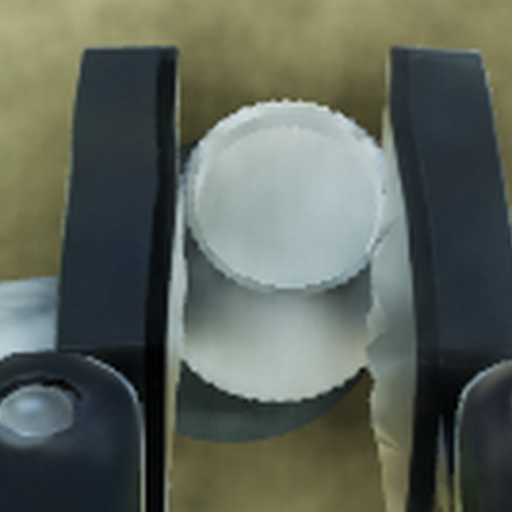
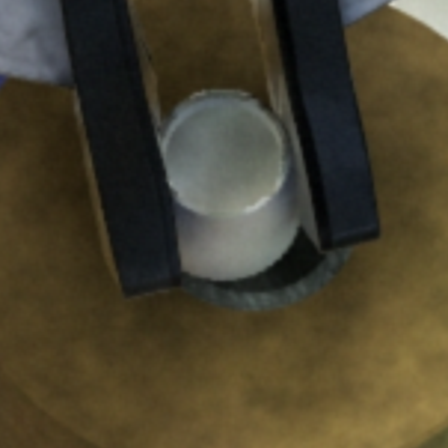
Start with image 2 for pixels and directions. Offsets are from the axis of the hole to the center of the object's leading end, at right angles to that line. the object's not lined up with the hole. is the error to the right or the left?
to the left

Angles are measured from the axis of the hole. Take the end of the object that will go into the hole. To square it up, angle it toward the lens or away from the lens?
Toward the lens

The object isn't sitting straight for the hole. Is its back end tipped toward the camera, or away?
Toward
